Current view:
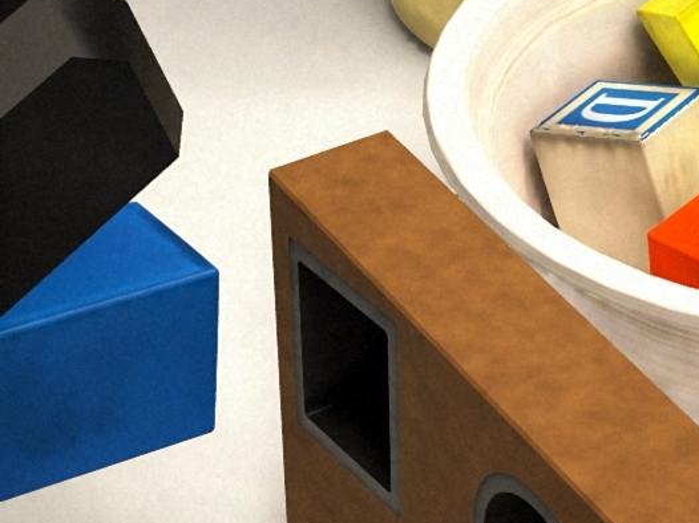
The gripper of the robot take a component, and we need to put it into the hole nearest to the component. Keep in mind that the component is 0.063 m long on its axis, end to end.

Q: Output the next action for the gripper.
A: Tilt the component's back end 2° down in the image and 5° away from the camera, pivoting on its leading end. Shift the component 19.1 mm down in the image and 4.9 mm away from the camera. Then guide it straight in.
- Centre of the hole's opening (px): (344, 375)
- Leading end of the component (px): (179, 314)
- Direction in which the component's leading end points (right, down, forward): [0.82, -0.26, 0.50]
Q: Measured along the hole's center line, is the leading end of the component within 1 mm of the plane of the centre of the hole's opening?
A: No
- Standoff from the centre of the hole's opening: 25.3 mm
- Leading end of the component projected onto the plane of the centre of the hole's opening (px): (314, 265)
